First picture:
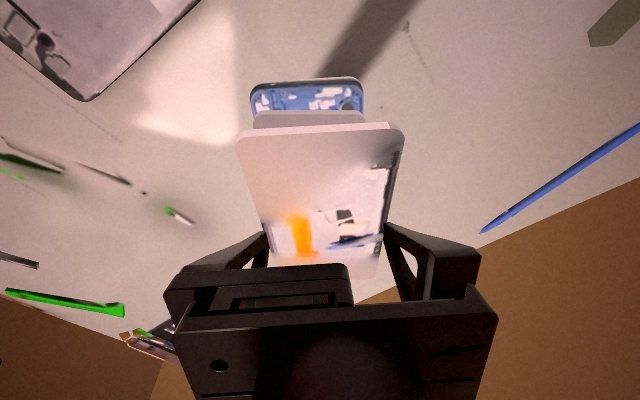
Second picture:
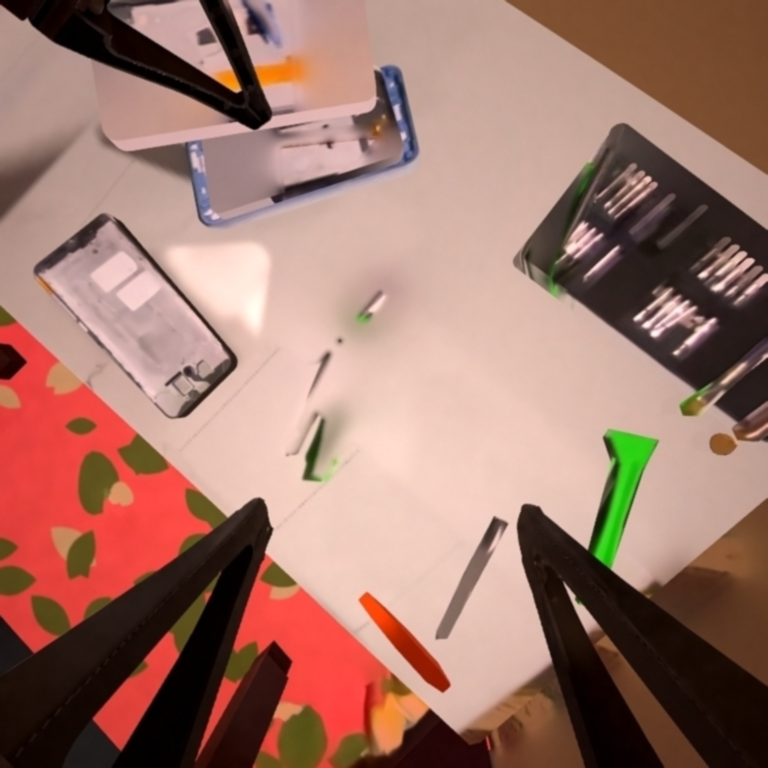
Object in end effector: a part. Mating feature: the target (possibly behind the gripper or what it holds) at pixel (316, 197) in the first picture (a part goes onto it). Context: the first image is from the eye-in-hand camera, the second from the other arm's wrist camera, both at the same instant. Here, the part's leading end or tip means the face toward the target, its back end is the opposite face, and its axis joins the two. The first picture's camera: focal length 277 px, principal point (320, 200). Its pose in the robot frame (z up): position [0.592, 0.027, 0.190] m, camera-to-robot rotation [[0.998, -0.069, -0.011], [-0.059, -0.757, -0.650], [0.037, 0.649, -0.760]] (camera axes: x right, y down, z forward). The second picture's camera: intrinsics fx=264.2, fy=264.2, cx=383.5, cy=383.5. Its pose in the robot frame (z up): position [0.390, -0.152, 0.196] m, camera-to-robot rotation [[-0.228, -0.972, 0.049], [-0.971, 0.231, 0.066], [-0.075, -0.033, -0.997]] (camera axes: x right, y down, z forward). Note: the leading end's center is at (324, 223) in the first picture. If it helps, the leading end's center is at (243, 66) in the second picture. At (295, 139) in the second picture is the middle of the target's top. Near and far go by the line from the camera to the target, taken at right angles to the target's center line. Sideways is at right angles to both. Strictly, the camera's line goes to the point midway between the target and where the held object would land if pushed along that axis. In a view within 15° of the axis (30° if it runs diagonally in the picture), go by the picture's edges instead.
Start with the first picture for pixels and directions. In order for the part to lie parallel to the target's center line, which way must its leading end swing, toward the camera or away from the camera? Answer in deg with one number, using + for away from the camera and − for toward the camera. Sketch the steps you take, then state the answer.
If it were straight, the part would be seen about 45° from end-on
It's seen about 53° from end-on
Its back end leans 53 - 45 = 8° away from the camera, so its leading end points toward the camera
Answer: 8
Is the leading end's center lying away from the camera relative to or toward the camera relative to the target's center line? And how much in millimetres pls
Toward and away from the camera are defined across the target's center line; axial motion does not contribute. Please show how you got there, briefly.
The first picture: leading end at (324, 223), target at (316, 197)
The second picture: leading end at (243, 66), target at (295, 139)
Let g be the gap along the axis, d the offset away from the first picture's camera, and s the offset to the right in the first picture
s ≈ 5.2 mm
In the first picture it looks 17.2 mm out along the axis: 0.64 g + 0.76 d - 0.01 s = 17.2
In the second picture it looks 36.0 mm out along the axis: 0.74 g - 0.13 d + 0.66 s = 36.0
Solving: g = 41.8 mm, d = -12.5 mm
Answer: 12.5 mm toward
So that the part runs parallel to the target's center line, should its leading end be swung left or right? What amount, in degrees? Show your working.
Leading end at (324, 223)
10 mm back along its center line: (325, 235)
If it were straight, that would be at (325, 234)
The difference has a component of 0.1 px right
At about 1.55 px/mm, that's 0.1 / 1.55 = 0.1 mm
Its back end leans asin(0.1 / 10) = 1° that way, so its leading end points left
Answer: 1° right
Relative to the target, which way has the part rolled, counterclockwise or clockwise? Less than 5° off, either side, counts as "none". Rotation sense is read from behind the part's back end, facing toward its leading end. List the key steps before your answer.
Across its leading end, its midline runs from (264, 227) to (384, 219)
Matched to the target, that would run from (265, 227) to (384, 218)
So it's rolled about 0°
Answer: none
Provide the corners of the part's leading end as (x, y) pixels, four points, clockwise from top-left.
(233, 130), (404, 118), (373, 272), (281, 278)
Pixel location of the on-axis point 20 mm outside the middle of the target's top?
(316, 214)
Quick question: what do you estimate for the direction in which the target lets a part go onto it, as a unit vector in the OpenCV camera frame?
[-0.04, -0.65, 0.76]
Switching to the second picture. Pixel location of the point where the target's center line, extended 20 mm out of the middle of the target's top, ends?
(283, 109)
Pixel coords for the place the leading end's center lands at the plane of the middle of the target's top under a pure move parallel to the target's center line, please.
(278, 137)
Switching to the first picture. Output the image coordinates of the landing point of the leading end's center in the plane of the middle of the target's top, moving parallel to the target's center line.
(321, 185)
